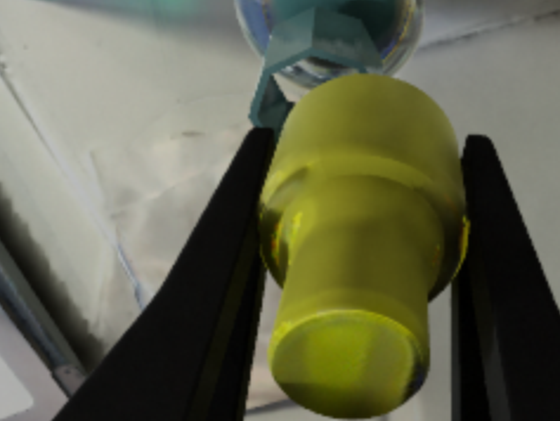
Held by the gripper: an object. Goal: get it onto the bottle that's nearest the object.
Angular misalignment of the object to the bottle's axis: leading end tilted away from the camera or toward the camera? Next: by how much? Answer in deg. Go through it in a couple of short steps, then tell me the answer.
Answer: If it were straight, the object would be seen about 28° from end-on
It's seen about 27° from end-on
Its tail end leans 28 - 27 = 1° toward the camera, so its leading end points away from the camera
Answer: away, 1°
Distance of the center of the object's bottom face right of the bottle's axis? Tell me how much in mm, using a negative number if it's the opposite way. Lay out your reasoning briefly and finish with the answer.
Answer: Leading end at [368, 156], bottle at [317, 111]
Gap along the axis ≈ 13.9 mm
Pushed straight on, it lands at [366, 118]
Its miss has a component of 49.4 px right
Scale that way ≈ 5.82 px/mm
Offset = 49.4 / 5.82 = 8.5 mm
Answer: 8.5
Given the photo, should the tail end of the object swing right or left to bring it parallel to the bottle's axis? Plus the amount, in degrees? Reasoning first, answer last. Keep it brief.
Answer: Leading end at [368, 156]
30 mm back along its center line: [357, 266]
If it were straight, that would be at [374, 271]
The difference has a component of 16.4 px left
At about 8.03 px/mm, that's 16.4 / 8.03 = 2.0 mm
Its tail end leans asin(2.0 / 30) = 4° that way, so its leading end points right
Answer: right, 4°
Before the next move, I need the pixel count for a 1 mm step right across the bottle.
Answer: 5.8
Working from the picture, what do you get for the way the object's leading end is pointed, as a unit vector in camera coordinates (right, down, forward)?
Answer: [0.04, -0.34, 0.94]
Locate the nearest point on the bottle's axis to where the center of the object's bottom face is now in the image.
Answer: [314, 149]
